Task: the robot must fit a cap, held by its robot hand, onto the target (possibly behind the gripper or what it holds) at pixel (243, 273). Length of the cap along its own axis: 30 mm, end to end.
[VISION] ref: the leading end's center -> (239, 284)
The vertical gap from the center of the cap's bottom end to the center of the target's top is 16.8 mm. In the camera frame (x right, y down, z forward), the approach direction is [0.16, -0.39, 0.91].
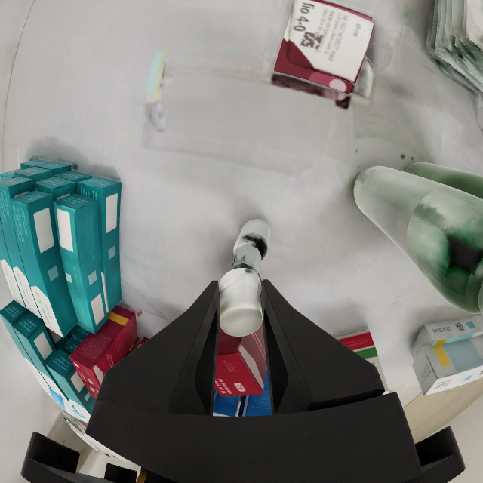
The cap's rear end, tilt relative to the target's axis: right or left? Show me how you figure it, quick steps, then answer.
Leading end at (239, 284)
20 mm back along its center line: (240, 308)
If it were straight, that would be at (232, 308)
The difference has a component of 8.4 px right
At about 2.21 px/mm, that's 8.4 / 2.21 = 3.8 mm
Its rear end leans asin(3.8 / 20) = 11° that way, so its leading end points left
=> right
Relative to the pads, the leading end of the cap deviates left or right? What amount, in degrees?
left, 1 degree
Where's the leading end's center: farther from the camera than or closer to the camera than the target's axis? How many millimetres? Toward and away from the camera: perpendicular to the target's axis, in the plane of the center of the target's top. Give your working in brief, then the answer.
Leading end at (239, 284), target at (243, 273)
Gap along the axis ≈ 16.8 mm
Pushed straight on, it lands at (244, 268)
Its miss has a component of 5.4 px closer to the camera
Scale that way ≈ 1.44 px/mm
Offset = 5.4 / 1.44 = 3.8 mm
=> closer, 3.8 mm
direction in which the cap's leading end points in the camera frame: [-0.03, -0.40, 0.92]
